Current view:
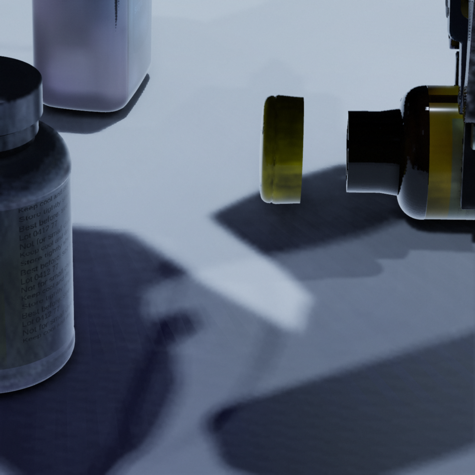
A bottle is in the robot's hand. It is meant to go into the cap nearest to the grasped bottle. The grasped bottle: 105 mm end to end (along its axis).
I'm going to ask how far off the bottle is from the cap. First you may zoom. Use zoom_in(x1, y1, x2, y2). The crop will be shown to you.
zoom_in(255, 10, 475, 230)
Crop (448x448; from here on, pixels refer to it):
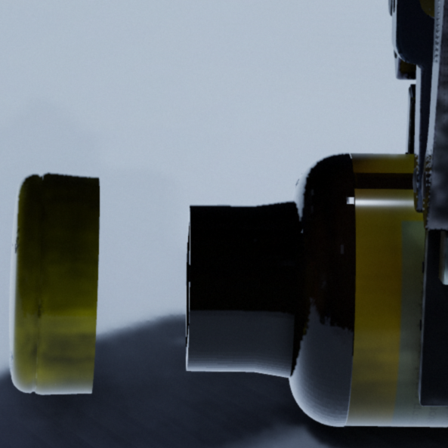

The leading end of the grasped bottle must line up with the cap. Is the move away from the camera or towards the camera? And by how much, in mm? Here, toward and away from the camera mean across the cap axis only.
Can't tell exactly from this view: somewhere between 5.0 mm towards and 24.0 mm away. A closer look or another angle would help.

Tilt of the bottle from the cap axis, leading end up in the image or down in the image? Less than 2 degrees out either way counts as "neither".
neither

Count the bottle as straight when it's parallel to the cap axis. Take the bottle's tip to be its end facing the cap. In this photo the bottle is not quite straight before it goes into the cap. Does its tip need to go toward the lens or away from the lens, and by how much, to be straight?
Toward the lens, 1.7°

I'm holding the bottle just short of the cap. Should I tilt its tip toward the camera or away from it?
Toward the camera.
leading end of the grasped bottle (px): (187, 287)
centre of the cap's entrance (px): (94, 284)
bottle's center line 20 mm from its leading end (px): (297, 289)
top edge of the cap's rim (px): (98, 183)
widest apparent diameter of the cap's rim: 201 px
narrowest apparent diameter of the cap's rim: 5 px
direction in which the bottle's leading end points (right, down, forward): [-1.00, -0.02, 0.04]
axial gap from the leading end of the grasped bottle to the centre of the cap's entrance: 17.1 mm
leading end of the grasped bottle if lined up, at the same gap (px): (188, 287)
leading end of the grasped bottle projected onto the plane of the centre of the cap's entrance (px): (94, 284)
